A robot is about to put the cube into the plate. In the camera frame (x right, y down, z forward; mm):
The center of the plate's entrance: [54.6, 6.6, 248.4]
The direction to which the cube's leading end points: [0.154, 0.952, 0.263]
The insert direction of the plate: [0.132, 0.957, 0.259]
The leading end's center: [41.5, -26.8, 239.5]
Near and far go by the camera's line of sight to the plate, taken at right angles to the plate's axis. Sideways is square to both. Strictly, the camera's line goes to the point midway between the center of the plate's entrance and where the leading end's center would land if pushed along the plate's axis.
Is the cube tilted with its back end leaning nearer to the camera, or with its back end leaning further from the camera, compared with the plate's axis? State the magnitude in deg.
Nearer, 0.5 deg
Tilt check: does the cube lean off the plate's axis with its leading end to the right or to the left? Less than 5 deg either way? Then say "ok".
ok
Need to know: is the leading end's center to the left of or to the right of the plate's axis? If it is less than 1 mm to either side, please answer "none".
Left
